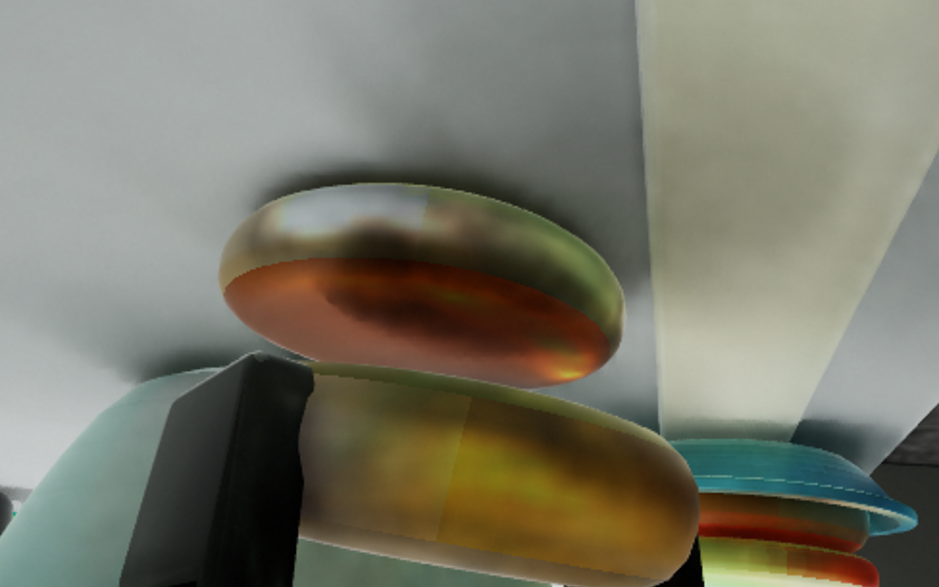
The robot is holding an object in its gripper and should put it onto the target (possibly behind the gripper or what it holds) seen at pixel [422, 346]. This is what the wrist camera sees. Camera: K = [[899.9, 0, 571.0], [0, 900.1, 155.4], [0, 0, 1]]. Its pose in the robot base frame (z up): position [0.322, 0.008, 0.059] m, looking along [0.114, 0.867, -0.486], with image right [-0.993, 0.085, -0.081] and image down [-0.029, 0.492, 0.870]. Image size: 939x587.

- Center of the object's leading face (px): (482, 401)
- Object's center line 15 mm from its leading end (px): (456, 519)
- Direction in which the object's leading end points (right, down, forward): [0.18, -0.91, 0.38]
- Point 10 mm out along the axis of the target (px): (411, 407)
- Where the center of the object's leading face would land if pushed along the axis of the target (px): (494, 306)

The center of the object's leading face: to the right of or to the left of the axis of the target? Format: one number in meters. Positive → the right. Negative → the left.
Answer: 0.0099

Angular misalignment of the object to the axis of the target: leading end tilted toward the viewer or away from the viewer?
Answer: Toward

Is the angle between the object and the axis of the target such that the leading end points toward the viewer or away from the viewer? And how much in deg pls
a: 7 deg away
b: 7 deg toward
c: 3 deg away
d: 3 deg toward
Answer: b

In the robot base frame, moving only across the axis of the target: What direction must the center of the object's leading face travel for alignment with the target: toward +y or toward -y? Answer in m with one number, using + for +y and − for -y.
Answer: 0.0209

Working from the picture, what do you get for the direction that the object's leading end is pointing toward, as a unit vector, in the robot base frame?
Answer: [-0.11, -0.11, -0.99]

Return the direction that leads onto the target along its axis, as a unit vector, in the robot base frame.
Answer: [0.00, 0.00, -1.00]

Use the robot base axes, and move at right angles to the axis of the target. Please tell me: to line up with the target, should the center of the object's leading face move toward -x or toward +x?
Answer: +x

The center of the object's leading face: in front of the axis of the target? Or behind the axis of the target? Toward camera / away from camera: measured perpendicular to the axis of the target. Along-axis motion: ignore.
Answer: In front

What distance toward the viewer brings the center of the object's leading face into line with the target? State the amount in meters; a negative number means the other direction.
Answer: -0.0241
